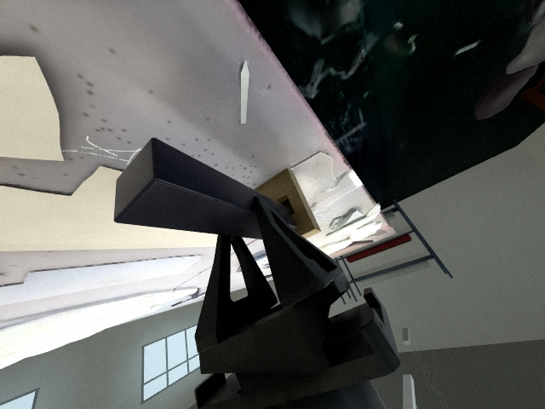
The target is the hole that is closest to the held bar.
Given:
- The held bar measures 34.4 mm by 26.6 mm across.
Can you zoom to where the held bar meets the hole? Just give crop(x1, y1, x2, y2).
crop(190, 160, 330, 300)
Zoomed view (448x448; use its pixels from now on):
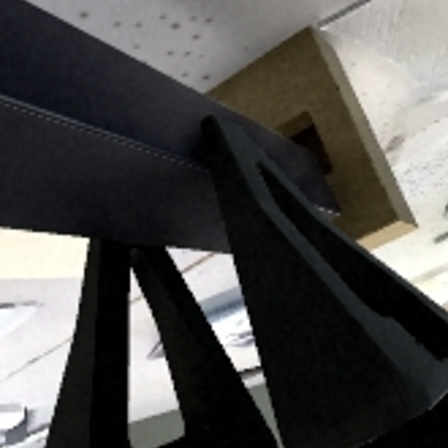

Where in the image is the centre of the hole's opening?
(282, 160)

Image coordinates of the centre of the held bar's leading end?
(289, 205)

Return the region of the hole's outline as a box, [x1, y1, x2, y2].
[236, 108, 334, 212]

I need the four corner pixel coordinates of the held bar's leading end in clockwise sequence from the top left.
(240, 197), (312, 150), (344, 213), (266, 260)

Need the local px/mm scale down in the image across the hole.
2.6

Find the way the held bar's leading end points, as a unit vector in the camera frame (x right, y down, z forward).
[0.50, 0.24, 0.83]

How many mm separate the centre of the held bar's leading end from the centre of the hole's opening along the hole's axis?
6.2 mm

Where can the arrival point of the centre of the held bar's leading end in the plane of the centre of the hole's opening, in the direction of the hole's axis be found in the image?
(297, 207)

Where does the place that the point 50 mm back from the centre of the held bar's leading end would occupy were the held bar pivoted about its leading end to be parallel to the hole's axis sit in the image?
(210, 180)

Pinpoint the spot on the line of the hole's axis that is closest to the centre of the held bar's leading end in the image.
(274, 157)

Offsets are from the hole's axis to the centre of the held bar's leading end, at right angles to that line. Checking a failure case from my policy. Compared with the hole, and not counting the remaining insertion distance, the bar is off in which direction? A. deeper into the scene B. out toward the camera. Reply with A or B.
B

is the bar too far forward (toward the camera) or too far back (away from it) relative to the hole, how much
too far forward, 13.2 mm

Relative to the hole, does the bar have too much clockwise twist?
No.

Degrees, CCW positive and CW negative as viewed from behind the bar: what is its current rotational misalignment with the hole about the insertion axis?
4°

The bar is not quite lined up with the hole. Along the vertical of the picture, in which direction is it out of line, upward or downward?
Downward

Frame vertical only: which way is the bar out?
Toward the bottom
